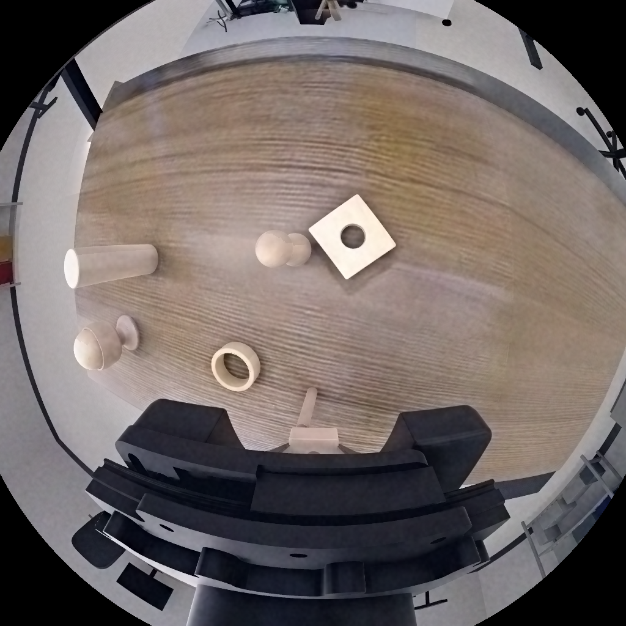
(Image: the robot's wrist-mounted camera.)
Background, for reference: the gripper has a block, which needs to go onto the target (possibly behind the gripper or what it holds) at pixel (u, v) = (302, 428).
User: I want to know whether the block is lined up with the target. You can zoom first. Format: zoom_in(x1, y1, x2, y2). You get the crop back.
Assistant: zoom_in(280, 380, 380, 480)
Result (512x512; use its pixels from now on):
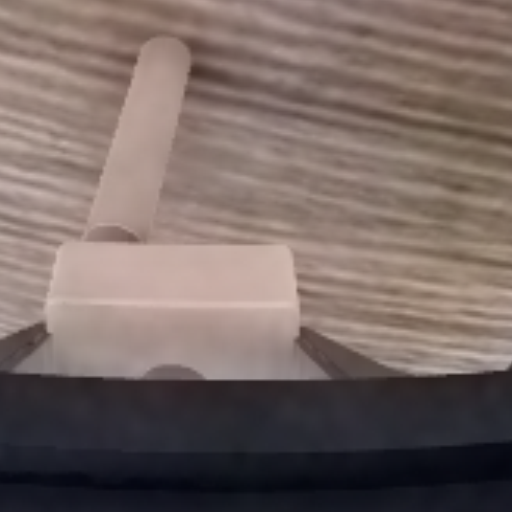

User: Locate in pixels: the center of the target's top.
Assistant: [112, 249]

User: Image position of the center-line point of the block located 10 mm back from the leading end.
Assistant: [172, 376]

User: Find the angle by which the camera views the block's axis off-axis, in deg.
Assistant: 33

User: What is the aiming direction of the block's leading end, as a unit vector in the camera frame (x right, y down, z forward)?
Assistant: [0.03, -0.02, 1.00]

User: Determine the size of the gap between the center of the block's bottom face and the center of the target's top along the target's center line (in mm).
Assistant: 7

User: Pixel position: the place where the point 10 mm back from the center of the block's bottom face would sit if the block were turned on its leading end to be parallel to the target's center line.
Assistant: [162, 388]

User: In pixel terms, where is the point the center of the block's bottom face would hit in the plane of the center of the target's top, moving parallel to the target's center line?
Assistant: [181, 300]

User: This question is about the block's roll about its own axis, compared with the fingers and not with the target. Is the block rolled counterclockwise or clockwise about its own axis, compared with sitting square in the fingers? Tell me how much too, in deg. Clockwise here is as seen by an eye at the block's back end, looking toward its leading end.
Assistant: 0 deg

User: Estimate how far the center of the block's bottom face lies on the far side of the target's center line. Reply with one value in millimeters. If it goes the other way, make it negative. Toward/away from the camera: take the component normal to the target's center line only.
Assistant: 7

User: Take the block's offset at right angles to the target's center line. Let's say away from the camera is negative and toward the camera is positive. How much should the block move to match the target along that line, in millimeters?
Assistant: +7 mm

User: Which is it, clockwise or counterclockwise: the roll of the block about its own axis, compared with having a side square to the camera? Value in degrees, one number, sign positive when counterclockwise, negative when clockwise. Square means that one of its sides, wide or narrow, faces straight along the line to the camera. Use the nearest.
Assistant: 2

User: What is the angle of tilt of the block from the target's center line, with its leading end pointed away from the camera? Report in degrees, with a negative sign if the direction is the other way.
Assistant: 14

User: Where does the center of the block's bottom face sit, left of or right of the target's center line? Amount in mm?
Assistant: 11 mm right

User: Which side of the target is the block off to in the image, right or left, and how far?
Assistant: Right, 11 mm

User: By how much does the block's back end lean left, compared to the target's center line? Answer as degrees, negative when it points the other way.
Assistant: -4

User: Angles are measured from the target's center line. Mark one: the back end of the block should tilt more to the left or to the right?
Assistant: left
